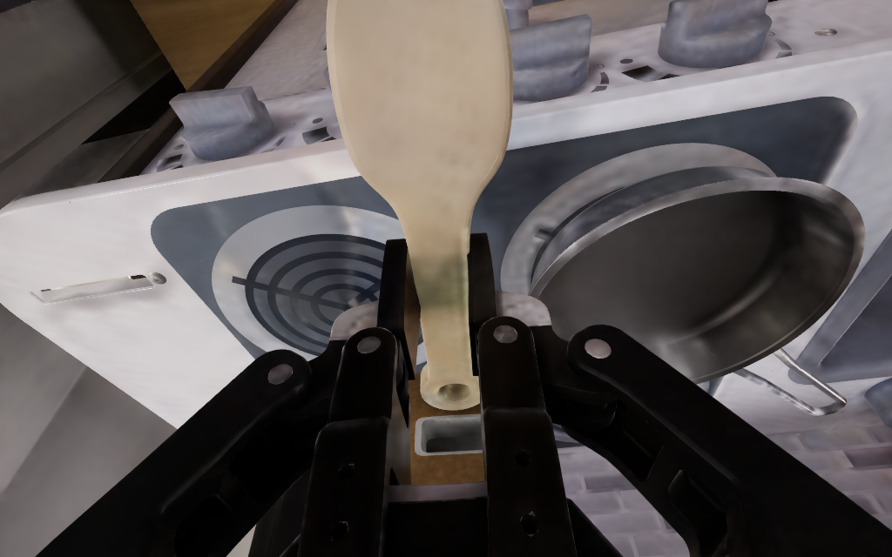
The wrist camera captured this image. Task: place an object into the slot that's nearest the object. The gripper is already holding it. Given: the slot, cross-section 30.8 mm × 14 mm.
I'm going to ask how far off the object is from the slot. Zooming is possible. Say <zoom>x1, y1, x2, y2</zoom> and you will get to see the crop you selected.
<zoom>200, 200, 550, 550</zoom>
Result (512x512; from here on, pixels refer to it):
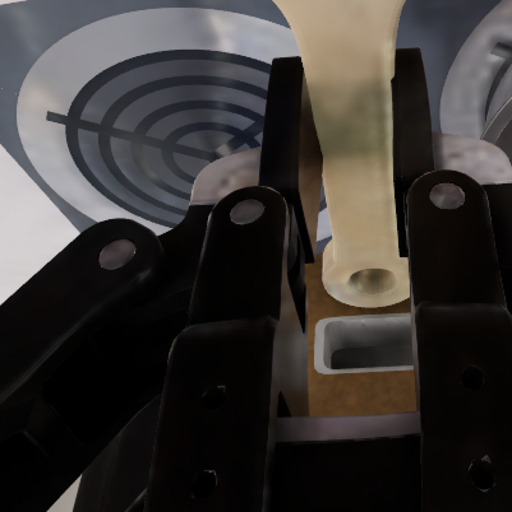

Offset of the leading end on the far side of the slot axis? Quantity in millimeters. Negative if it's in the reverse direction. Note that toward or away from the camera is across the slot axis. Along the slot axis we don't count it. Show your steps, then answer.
Leading end at (374, 294), slot at (379, 341)
Gap along the axis ≈ 0.8 mm
Pushed straight in, it lands at (374, 295)
Its miss has a component of 46.6 px farther from the camera
Scale that way ≈ 3.32 px/mm
Offset = 46.6 / 3.32 = 14.0 mm
=> +14.0

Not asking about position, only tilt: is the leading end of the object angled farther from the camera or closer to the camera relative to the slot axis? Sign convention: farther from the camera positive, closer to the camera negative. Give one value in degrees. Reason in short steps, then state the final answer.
If it were straight, the object would be seen about 28° from end-on
It's seen about 32° from end-on
Its tail end leans 32 - 28 = 4° farther from the camera, so its leading end points closer to the camera
=> -4

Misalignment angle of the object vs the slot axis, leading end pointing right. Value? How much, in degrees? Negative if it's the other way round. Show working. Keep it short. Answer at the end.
Leading end at (374, 294)
50 mm back along its center line: (363, 179)
If it were straight, that would be at (362, 189)
The difference has a component of 1.7 px right
At about 4.25 px/mm, that's 1.7 / 4.25 = 0.4 mm
Its tail end leans asin(0.4 / 50) = 0° that way
=> 0

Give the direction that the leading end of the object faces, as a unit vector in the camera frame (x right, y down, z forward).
[0.07, 0.74, 0.67]

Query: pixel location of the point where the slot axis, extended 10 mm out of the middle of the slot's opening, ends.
(377, 325)

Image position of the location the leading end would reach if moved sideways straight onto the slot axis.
(379, 340)
